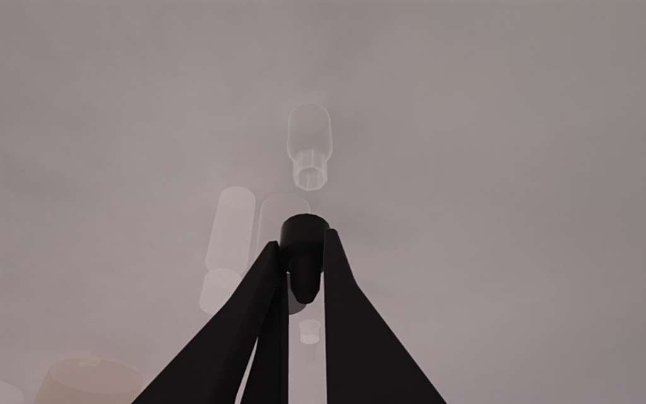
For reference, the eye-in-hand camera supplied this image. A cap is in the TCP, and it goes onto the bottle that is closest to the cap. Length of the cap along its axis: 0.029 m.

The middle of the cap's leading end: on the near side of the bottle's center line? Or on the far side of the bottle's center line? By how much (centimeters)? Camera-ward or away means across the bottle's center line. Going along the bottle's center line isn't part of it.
far side, 0.47 cm
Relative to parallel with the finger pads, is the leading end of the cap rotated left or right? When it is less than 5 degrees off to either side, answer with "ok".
ok
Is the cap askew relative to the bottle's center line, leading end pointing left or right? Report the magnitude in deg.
right, 1 degree
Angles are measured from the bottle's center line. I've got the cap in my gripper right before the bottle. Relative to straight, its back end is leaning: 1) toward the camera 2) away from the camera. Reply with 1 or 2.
1
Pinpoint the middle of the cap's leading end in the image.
(305, 231)
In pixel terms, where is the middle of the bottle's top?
(310, 178)
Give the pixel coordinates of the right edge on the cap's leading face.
(331, 231)
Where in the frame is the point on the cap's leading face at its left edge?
(280, 231)
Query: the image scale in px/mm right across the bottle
2.5
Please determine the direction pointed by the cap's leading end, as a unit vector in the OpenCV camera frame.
[-0.01, -0.66, 0.76]
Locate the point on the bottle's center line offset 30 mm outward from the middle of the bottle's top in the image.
(310, 234)
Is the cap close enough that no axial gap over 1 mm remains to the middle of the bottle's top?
no
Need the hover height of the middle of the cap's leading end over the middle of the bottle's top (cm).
2.44 cm
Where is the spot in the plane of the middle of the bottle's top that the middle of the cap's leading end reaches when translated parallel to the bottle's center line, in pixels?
(305, 187)
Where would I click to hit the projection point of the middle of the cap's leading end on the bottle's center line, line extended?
(310, 222)
